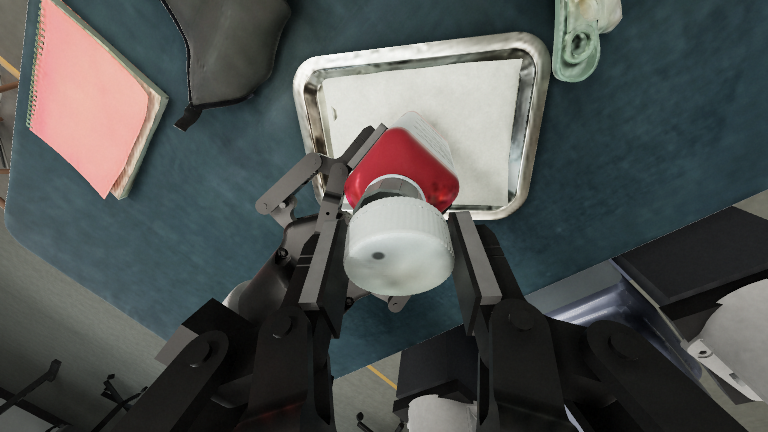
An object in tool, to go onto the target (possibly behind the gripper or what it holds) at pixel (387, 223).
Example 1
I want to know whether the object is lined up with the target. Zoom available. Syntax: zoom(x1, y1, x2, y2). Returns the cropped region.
zoom(310, 140, 500, 330)
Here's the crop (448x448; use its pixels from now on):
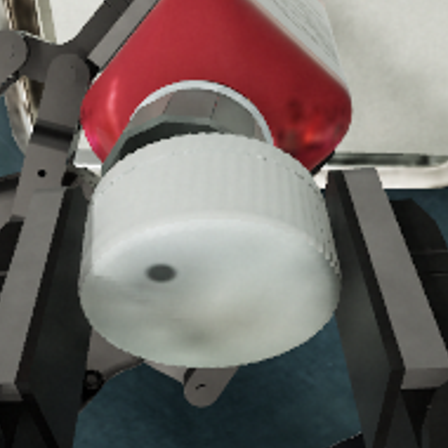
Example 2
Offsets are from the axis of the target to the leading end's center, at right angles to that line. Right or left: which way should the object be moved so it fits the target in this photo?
left
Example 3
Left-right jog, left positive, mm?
5.3 mm
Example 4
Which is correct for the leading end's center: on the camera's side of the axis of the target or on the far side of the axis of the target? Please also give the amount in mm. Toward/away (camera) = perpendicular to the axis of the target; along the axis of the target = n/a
4.6 mm to the camera's side
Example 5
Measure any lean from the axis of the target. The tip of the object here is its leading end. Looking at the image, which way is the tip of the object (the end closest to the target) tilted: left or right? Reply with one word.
left
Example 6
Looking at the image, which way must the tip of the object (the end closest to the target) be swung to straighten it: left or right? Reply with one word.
right
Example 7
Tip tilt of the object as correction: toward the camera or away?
As correction, the tip should be tilted 15° away from the camera.
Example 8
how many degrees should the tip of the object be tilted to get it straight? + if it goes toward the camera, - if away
-15°
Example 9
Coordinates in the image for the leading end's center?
(205, 221)
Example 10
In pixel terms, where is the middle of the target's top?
(183, 196)
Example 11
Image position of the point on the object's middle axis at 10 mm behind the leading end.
(207, 266)
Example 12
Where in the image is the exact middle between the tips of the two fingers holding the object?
(206, 239)
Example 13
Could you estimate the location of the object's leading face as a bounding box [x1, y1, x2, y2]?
[87, 131, 324, 289]
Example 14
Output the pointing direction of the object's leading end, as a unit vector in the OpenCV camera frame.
[0.00, -0.70, 0.72]
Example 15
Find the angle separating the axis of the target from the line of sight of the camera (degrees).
30
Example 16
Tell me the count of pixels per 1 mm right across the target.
5.0
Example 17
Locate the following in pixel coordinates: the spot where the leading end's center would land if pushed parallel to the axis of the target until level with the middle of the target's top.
(214, 184)
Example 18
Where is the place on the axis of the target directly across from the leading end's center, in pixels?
(170, 233)
